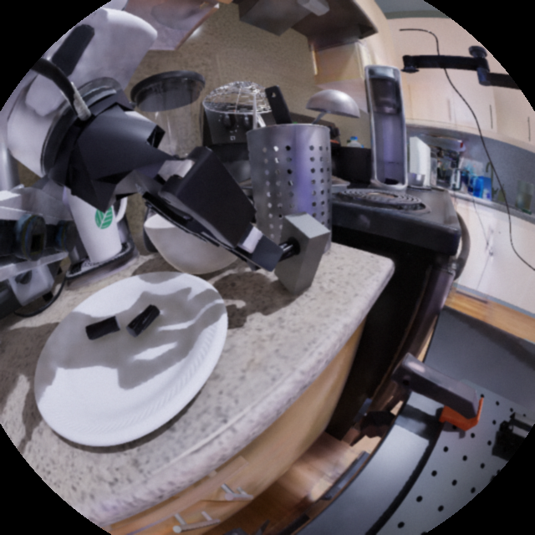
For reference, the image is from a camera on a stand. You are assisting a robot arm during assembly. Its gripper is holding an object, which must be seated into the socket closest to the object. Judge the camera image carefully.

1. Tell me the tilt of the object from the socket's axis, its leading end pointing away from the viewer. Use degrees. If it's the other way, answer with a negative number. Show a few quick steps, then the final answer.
If it were straight, the object would be seen about 56° from end-on
It's seen about 56° from end-on
Its back end leans 56 - 56 = 0°
Final answer: 0
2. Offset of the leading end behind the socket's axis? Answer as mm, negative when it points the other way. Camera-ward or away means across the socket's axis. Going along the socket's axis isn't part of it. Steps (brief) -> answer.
Leading end at x=289, y=249, socket at x=293, y=245
Gap along the axis ≈ 4.3 mm
Pushed straight in, it lands at x=293, y=247
Its miss has a component of 1.0 px away from the viewer
Scale that way ≈ 0.62 px/mm
Offset = 1.0 / 0.62 = 1.6 mm
Final answer: +1.6
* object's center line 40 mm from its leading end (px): x=251, y=262
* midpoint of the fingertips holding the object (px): x=267, y=258
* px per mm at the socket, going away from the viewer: 0.6
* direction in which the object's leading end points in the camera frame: [0.84, -0.32, 0.44]
